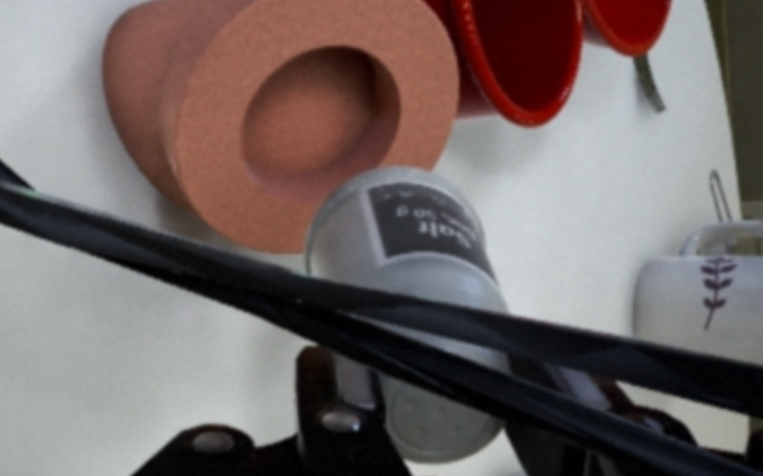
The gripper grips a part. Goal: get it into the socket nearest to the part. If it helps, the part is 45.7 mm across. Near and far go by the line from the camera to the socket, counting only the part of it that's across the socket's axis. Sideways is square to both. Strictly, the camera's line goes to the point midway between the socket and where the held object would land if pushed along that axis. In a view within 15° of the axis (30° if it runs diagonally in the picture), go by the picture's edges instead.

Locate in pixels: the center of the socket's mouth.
[322, 128]

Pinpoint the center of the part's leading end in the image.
[392, 248]

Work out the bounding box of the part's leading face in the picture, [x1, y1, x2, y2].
[304, 164, 480, 324]

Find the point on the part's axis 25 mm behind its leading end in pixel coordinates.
[405, 292]

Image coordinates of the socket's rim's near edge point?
[275, 69]

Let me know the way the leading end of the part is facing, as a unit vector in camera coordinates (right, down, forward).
[0.03, -0.46, 0.89]

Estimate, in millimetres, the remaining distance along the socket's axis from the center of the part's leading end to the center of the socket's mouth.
43 mm

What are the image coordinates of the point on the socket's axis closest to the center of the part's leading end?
[384, 204]

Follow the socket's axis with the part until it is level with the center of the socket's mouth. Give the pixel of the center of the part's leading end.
[331, 169]

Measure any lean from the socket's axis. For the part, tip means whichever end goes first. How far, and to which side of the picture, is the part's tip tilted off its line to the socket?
9° to the right

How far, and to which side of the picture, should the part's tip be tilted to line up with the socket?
9° to the left

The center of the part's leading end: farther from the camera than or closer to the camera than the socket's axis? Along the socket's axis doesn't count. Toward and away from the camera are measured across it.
Farther

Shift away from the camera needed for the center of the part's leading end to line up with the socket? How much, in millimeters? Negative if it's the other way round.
-14

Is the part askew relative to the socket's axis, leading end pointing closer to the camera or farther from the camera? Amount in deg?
20 degrees farther

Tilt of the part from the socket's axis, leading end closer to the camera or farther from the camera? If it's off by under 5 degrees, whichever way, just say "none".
Farther
